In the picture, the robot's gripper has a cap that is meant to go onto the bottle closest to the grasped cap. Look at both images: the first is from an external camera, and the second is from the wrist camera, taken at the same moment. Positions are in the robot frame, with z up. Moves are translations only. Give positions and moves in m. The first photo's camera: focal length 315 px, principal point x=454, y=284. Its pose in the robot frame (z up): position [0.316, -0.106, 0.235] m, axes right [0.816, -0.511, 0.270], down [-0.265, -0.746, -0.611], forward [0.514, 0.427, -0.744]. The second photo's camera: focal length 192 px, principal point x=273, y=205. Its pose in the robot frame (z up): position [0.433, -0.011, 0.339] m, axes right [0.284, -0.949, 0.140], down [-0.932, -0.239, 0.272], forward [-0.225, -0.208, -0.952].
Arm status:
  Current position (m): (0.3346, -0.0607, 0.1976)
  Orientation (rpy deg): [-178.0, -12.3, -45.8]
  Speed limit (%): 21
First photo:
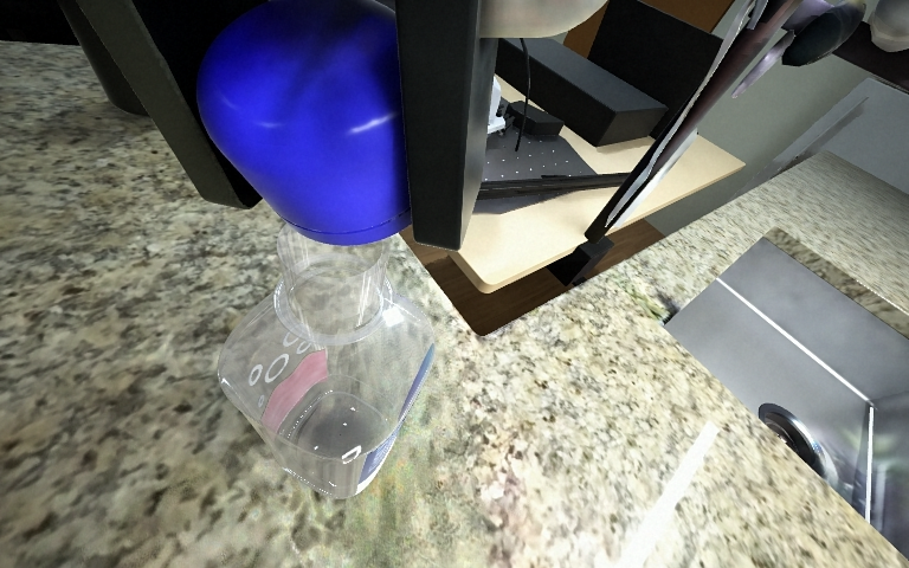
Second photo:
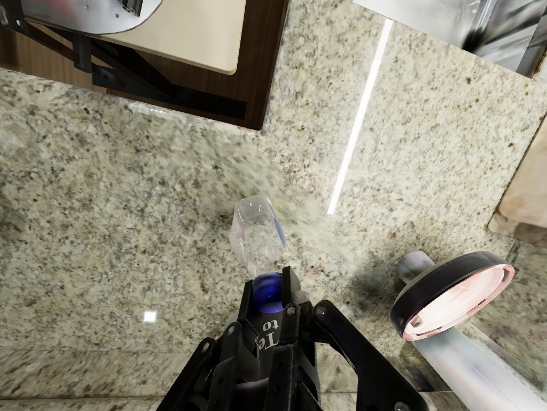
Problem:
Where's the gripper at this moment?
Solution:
(0.3346, -0.0607, 0.1976)

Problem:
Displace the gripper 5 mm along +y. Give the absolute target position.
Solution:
(0.3346, -0.0557, 0.1976)
